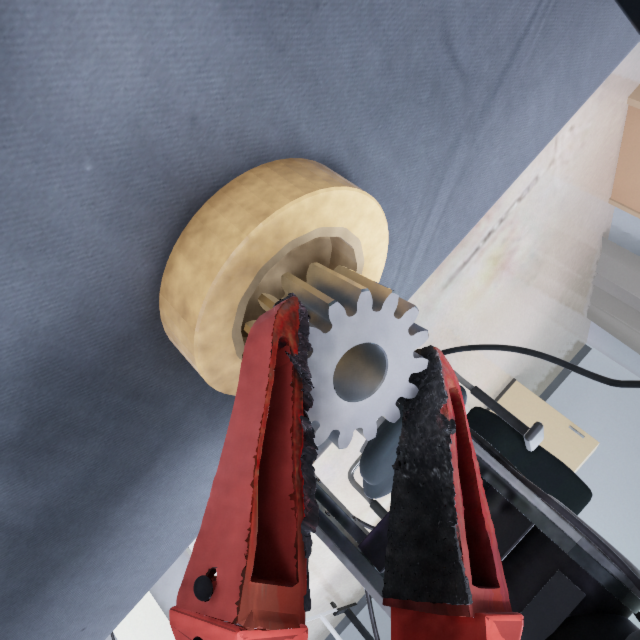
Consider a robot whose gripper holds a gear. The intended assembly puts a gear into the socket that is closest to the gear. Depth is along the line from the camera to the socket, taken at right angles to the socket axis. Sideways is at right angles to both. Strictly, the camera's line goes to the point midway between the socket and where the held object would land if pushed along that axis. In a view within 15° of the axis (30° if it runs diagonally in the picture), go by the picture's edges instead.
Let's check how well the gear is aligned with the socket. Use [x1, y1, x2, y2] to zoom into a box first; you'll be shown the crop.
[150, 190, 440, 480]
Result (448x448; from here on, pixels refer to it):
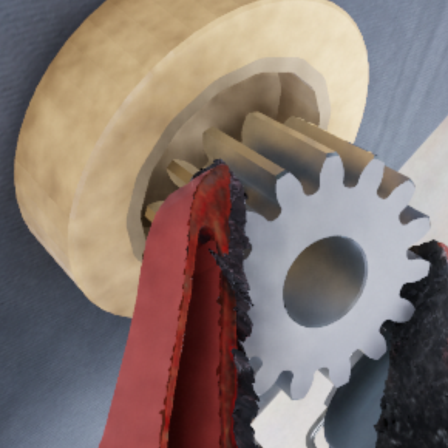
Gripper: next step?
Tilt the gear's rear end 3 degrees down in the image and 24 degrees away from the camera, pivoting on its leading end. Move the gear 5.5 mm up in the image and 2.5 mm away from the camera. Then push it straight in.
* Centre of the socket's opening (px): [236, 172]
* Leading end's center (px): [251, 225]
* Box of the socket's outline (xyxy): [141, 72, 318, 262]
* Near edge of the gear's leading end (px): [170, 159]
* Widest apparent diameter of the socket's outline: 227 px
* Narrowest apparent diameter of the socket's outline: 125 px
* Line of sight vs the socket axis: 57 degrees
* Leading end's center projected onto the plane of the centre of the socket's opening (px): [211, 188]
